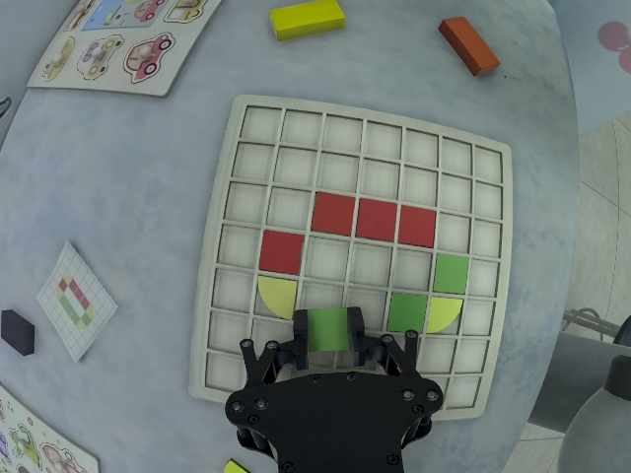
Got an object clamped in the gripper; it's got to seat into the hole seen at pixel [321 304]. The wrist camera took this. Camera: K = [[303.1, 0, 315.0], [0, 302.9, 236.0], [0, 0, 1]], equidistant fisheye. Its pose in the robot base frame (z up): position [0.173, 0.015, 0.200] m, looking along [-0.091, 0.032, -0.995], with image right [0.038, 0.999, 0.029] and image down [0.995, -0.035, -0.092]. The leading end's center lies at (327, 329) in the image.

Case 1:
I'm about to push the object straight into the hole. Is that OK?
No. Swing the object's rear end 6.1° toward the bottom of the picture, pivoting on its leading end. Roll it 10.6° clockwise, as seen from its rear end. Move the object 3.5 mm to the left and 13.9 mm toward the top of the picture. Then push it straight in.
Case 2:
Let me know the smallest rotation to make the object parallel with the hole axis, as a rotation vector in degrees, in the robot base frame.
[-2, 6, 0]
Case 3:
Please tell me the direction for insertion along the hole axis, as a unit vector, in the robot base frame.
[0.00, 0.00, -1.00]
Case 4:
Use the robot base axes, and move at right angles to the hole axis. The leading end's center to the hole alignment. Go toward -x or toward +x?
-x
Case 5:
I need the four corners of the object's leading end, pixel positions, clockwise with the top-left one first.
(305, 309), (347, 307), (349, 348), (307, 351)
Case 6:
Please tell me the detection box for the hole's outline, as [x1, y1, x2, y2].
[297, 280, 344, 326]
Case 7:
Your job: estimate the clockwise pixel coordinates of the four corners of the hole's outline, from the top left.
(303, 280), (344, 286), (338, 326), (297, 321)
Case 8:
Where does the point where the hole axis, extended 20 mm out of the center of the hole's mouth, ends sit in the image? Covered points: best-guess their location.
(322, 308)
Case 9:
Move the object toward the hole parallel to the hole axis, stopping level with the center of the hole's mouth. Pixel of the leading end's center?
(326, 325)
